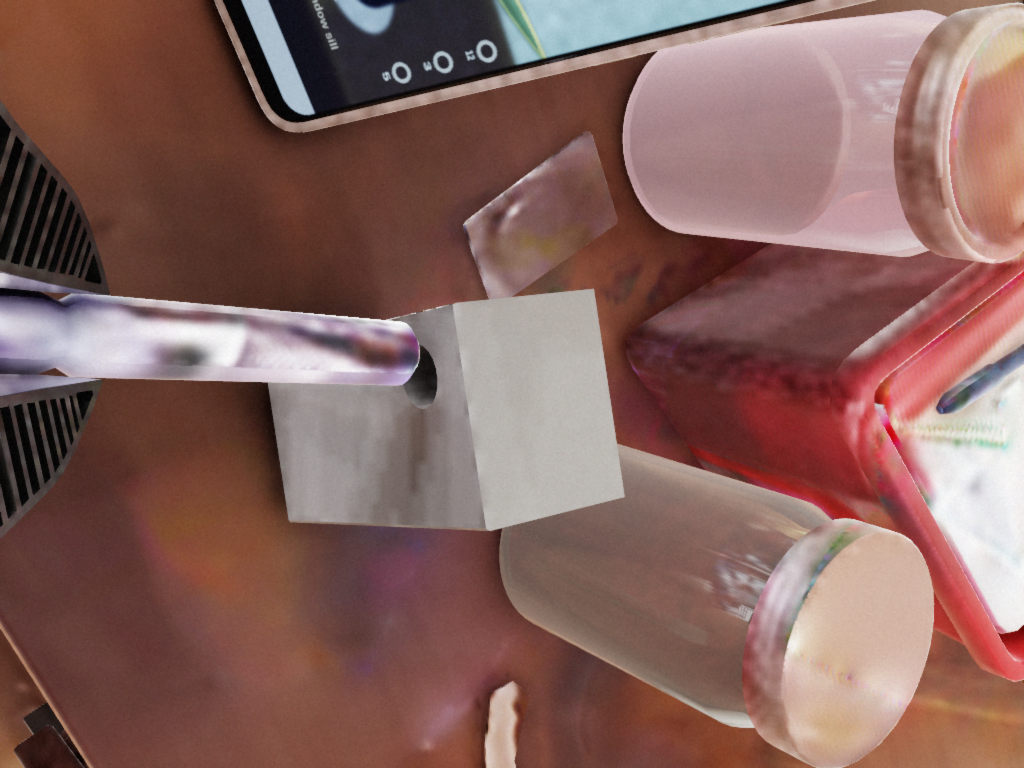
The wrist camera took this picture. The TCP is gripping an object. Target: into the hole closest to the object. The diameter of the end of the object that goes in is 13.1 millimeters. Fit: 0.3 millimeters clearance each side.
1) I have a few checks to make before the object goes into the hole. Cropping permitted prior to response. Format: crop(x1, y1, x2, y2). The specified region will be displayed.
crop(220, 210, 560, 550)
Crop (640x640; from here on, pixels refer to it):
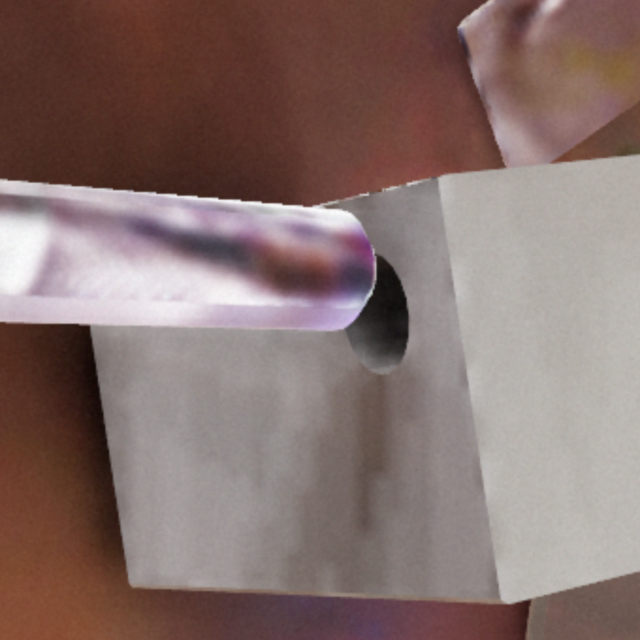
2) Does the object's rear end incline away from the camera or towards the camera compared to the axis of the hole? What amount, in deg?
towards, 4.4°
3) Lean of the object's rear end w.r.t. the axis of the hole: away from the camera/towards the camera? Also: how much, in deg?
towards, 4.4°
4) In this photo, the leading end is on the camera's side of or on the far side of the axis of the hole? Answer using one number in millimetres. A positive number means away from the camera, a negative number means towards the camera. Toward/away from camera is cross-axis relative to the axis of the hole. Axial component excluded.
-5.8
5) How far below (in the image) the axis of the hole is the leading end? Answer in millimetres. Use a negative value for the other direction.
-4.9
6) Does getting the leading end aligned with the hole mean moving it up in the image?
no
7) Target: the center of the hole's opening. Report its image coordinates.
[374, 313]
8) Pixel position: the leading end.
[354, 271]
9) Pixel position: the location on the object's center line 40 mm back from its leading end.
[16, 252]
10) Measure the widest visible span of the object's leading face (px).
102 px
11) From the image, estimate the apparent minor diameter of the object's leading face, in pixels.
59 px
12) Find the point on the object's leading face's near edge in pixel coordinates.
[385, 267]
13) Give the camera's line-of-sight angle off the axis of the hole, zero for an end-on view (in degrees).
57.8°
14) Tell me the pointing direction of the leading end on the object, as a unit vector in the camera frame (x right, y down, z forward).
[0.76, 0.03, 0.65]
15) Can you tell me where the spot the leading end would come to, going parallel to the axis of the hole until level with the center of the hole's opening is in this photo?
[396, 265]
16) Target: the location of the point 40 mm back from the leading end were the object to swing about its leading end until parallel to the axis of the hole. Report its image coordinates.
[7, 316]
